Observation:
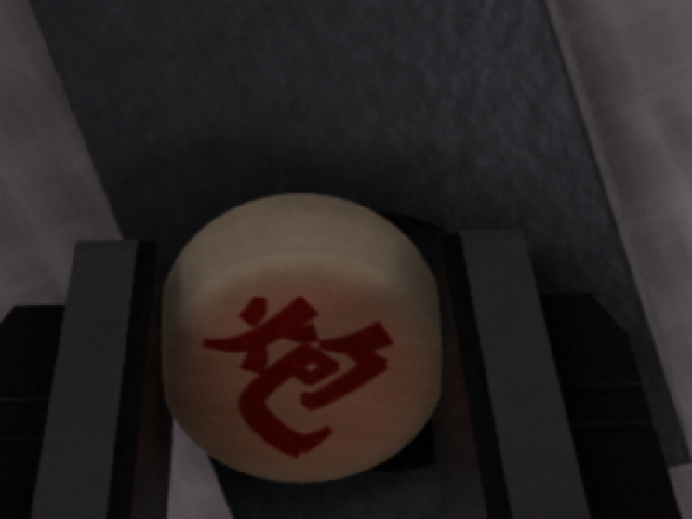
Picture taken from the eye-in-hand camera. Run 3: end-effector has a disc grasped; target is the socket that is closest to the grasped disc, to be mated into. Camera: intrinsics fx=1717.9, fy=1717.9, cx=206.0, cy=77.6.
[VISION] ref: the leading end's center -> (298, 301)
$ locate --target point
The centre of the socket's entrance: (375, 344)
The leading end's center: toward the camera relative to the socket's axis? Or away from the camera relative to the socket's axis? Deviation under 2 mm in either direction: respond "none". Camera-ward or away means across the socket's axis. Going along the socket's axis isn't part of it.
toward
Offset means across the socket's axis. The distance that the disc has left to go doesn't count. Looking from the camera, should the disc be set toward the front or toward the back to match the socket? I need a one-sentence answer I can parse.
It should be set toward the back.
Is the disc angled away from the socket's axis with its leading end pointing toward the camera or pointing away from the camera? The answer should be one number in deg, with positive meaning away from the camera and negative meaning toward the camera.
-10
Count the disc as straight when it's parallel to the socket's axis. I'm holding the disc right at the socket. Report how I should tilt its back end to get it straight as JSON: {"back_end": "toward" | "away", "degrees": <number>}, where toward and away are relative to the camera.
{"back_end": "toward", "degrees": 10}
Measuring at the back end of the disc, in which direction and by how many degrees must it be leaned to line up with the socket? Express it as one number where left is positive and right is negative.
+9°
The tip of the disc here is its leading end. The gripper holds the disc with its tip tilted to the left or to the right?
The tip is tilted to the left.
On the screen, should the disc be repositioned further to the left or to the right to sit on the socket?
It should be repositioned further to the right.
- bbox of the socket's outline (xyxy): [234, 211, 520, 471]
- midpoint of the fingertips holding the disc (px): (300, 374)
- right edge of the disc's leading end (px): (433, 315)
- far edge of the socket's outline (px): (351, 468)
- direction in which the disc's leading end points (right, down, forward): [0.02, -0.47, 0.88]
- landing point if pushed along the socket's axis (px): (306, 268)
